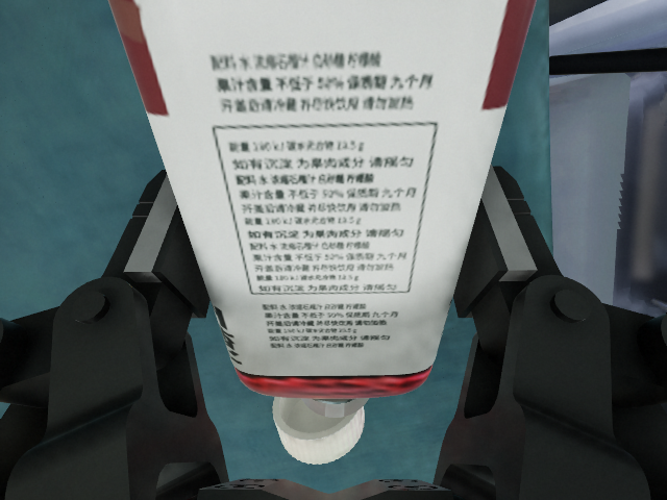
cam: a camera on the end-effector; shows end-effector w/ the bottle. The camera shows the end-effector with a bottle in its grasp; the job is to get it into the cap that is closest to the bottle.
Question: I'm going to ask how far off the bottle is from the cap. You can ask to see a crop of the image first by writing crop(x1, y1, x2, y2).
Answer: crop(140, 90, 530, 480)
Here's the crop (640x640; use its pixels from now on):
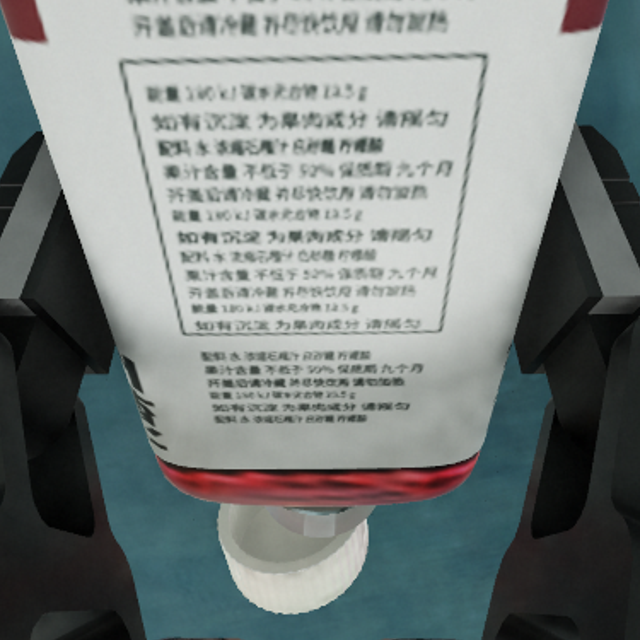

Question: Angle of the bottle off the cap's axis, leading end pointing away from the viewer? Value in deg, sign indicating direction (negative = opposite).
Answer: +14

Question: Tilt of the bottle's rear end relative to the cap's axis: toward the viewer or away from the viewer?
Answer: toward

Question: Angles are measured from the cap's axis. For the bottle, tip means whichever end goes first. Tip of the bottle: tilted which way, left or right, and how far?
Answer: 5° to the left

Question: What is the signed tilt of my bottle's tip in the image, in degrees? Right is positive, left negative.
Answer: -5°

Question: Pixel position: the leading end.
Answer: [320, 474]

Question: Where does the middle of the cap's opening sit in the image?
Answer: [290, 504]

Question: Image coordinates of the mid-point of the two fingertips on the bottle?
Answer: [312, 146]

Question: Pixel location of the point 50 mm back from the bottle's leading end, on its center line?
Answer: [316, 335]

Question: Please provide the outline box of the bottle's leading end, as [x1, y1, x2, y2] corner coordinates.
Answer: [258, 422, 382, 537]

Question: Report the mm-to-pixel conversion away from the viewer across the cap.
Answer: 2.9

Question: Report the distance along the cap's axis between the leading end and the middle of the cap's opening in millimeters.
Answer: 9.3 mm

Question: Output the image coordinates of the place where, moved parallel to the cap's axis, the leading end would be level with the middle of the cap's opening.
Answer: [325, 499]
